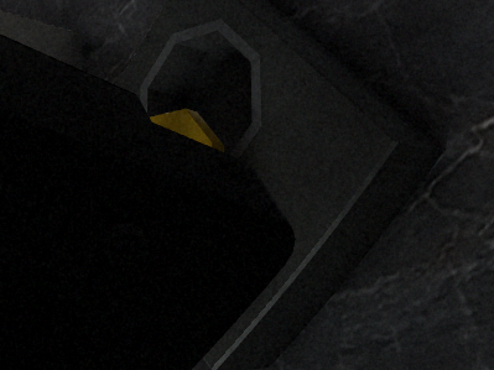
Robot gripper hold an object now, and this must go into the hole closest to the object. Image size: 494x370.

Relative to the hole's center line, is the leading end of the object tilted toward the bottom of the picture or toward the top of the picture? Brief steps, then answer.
Leading end at x=171, y=183
10 mm back along its center line: x=144, y=176
If it were straight, that would be at x=145, y=180
The difference has a component of 3.4 px toward the top of the picture
At about 3.78 px/mm, that's 3.4 / 3.78 = 0.9 mm
Its back end leans asin(0.9 / 10) = 5° that way, so its leading end points toward the bottom of the picture
=> Down

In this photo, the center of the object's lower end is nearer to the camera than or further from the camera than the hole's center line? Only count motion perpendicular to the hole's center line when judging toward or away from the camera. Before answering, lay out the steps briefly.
Leading end at x=171, y=183, hole at x=196, y=104
Gap along the axis ≈ 5.9 mm
Pushed straight in, it lands at x=186, y=185
Its miss has a component of 6.6 px nearer to the camera
Scale that way ≈ 2.59 px/mm
Offset = 6.6 / 2.59 = 2.5 mm
=> Nearer

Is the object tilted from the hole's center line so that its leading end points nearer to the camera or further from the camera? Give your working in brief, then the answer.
If it were straight, the object would be seen about 44° from end-on
It's seen about 48° from end-on
Its back end leans 48 - 44 = 4° further from the camera, so its leading end points nearer to the camera
=> Nearer

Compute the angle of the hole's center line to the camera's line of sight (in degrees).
44

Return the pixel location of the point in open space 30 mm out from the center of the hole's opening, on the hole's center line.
x=118, y=85
